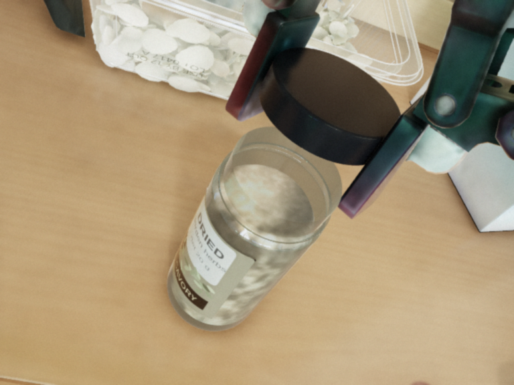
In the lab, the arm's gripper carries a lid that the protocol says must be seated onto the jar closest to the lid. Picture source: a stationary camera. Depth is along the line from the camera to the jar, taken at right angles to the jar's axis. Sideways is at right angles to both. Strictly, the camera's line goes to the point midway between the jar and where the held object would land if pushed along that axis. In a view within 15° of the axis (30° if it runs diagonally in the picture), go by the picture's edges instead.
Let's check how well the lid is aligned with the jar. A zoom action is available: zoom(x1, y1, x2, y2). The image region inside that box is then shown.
zoom(150, 30, 400, 280)
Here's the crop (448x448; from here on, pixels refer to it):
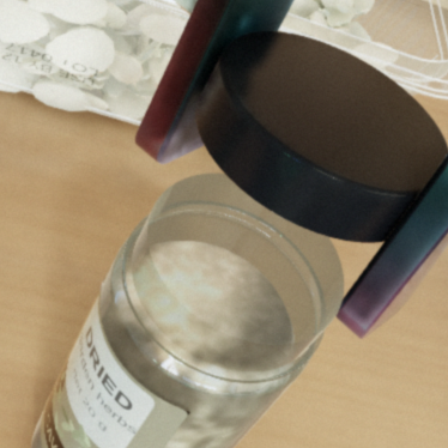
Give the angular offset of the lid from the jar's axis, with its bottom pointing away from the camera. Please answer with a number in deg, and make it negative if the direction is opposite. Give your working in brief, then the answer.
Bottom at (309, 155)
10 mm back along its center line: (337, 109)
If it were straight, that would be at (336, 114)
The difference has a component of 5.0 px further from the camera
At about 3.51 px/mm, that's 5.0 / 3.51 = 1.4 mm
Its tail end leans asin(1.4 / 10) = 8° that way, so its bottom points nearer to the camera
Answer: -8
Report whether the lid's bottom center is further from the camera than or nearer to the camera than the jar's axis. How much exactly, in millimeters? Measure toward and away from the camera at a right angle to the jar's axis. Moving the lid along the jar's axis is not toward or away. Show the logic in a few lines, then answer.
Bottom at (309, 155), jar at (249, 253)
Gap along the axis ≈ 8.8 mm
Pushed straight on, it lands at (288, 188)
Its miss has a component of 76.3 px further from the camera
Scale that way ≈ 3.88 px/mm
Offset = 76.3 / 3.88 = 19.7 mm
Answer: 19.7 mm further
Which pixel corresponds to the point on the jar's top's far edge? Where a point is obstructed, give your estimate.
(287, 194)
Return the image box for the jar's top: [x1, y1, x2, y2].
[147, 173, 344, 344]
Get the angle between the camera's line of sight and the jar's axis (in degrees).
45
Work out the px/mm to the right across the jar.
6.0
